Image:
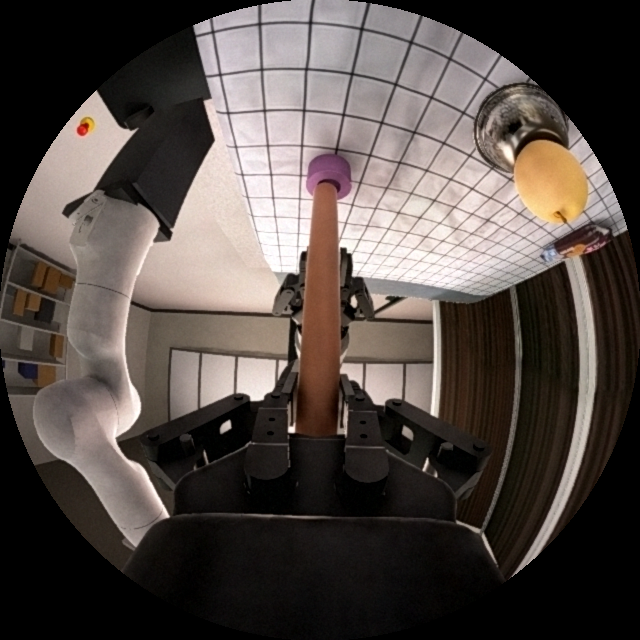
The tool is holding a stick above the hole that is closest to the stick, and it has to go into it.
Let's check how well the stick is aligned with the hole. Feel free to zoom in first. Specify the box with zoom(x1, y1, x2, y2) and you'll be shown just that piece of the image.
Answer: zoom(260, 120, 390, 250)
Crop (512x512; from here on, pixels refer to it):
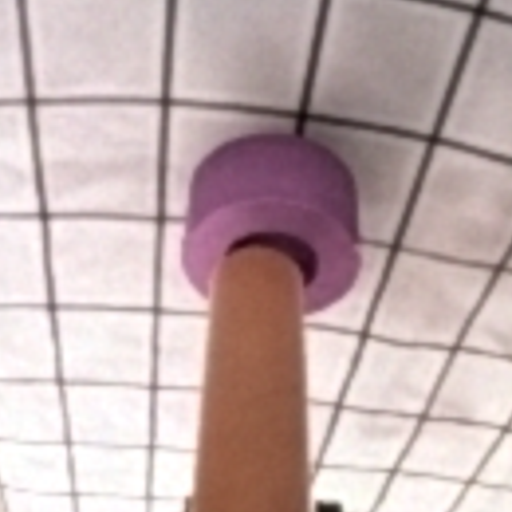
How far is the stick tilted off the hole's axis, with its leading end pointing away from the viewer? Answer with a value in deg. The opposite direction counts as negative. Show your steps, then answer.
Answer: Leading end at (256, 281)
50 mm back along its center line: (252, 388)
If it were straight, that would be at (250, 419)
The difference has a component of 26.6 px toward the viewer
At about 2.31 px/mm, that's 26.6 / 2.31 = 11.5 mm
Its tail end leans asin(11.5 / 50) = 13° that way, so its leading end points away from the viewer
Final answer: +13
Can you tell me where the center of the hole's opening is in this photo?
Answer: (270, 264)
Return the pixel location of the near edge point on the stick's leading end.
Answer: (258, 244)
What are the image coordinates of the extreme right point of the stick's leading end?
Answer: (302, 283)
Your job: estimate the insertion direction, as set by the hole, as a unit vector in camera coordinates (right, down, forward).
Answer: [0.04, -0.98, 0.19]
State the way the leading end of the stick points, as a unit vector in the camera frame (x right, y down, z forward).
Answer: [0.04, -0.91, 0.41]
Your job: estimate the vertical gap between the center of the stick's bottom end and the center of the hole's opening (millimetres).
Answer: 9.6
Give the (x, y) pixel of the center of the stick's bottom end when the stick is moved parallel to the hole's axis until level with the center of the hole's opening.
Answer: (257, 259)
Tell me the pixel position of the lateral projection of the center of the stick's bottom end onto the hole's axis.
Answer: (270, 287)
